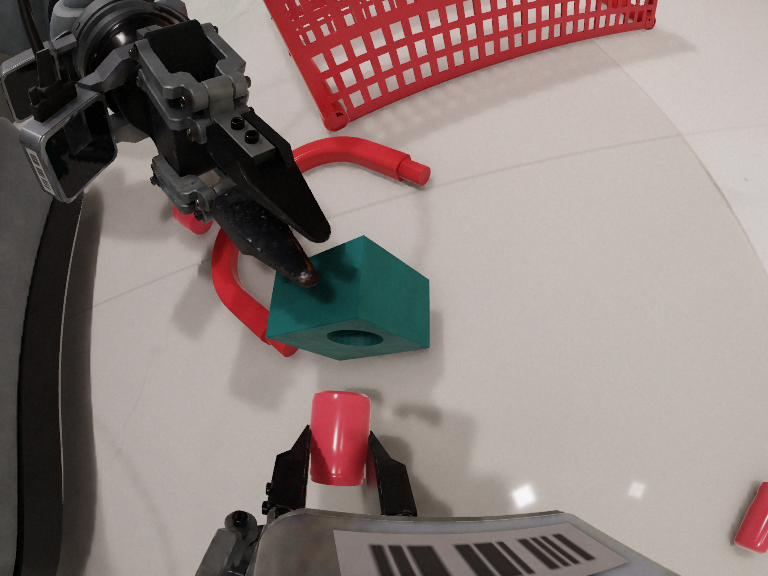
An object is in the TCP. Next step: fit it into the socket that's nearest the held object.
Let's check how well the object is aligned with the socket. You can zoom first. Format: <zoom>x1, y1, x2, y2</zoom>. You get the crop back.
<zoom>210, 316, 470, 576</zoom>
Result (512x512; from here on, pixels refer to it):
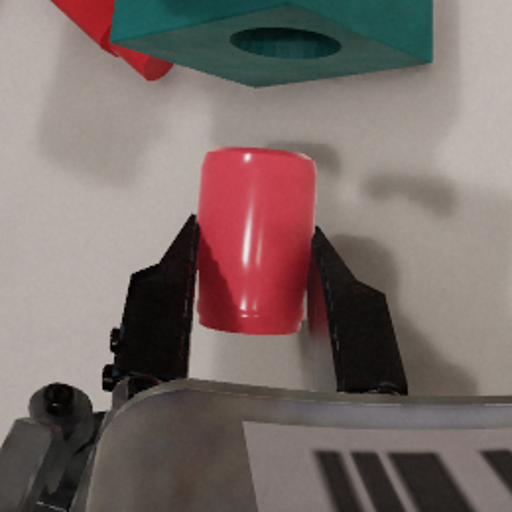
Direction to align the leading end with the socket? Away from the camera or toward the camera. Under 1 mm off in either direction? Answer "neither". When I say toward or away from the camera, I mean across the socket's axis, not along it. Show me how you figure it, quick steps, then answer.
Leading end at x=260, y=151, socket at x=285, y=44
Gap along the axis ≈ 28.5 mm
Pushed straight in, it lands at x=268, y=37
Its miss has a component of 6.0 px toward the camera
Scale that way ≈ 1.09 px/mm
Offset = 6.0 / 1.09 = 5.5 mm
Final answer: Away
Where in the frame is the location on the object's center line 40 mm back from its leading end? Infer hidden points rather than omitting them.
x=249, y=318
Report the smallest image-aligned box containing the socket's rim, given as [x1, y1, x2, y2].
[229, 27, 341, 59]
